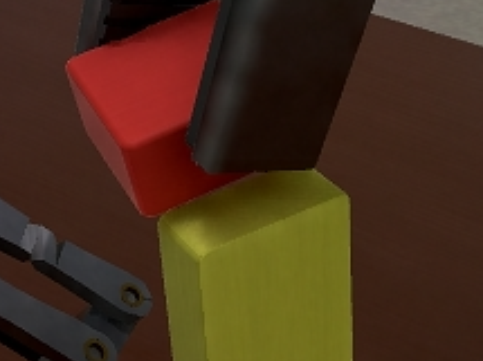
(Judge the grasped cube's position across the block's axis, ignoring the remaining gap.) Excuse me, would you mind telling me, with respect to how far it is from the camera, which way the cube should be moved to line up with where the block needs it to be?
Nearer the camera

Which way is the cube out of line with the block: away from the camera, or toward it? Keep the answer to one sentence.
It is out of line away from the camera.

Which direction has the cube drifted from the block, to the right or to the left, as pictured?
It has drifted to the left.

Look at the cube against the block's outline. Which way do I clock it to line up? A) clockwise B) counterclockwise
B

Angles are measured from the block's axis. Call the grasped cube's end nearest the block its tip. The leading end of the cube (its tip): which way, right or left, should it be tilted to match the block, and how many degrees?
Left, 8°

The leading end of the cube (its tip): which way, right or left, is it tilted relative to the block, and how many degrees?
Right, 8°

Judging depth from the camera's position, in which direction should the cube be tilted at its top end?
Away from the camera's position

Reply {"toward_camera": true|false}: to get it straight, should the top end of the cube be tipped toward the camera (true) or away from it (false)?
{"toward_camera": false}

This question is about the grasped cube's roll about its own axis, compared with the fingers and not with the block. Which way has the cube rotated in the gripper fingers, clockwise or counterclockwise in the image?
Clockwise
